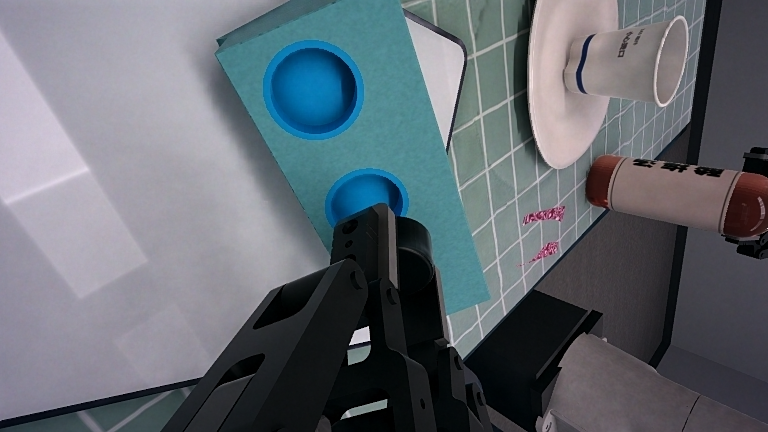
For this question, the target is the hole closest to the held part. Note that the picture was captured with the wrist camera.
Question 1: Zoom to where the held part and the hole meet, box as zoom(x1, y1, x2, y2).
zoom(320, 160, 480, 320)
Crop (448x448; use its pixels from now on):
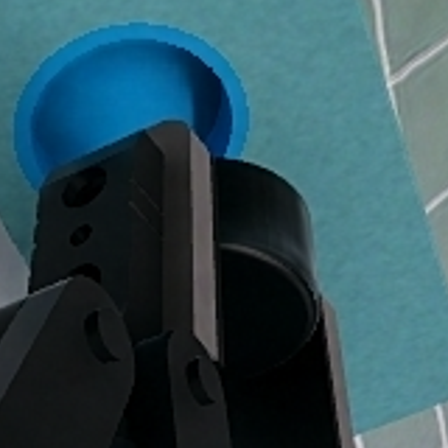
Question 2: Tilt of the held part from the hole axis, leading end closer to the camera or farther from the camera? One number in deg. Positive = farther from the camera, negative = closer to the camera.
-10
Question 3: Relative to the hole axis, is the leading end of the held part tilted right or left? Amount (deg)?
Right, 10 degrees
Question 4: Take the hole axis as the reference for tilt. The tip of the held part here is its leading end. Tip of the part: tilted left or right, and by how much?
Right by 10°
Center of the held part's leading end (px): (205, 232)
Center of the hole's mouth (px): (132, 130)
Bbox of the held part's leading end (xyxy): [99, 155, 311, 299]
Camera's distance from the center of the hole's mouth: 19.7 cm
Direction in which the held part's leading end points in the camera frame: [-0.02, -0.69, 0.72]
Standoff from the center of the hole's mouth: 30.8 mm
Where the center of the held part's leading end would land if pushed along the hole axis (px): (173, 123)
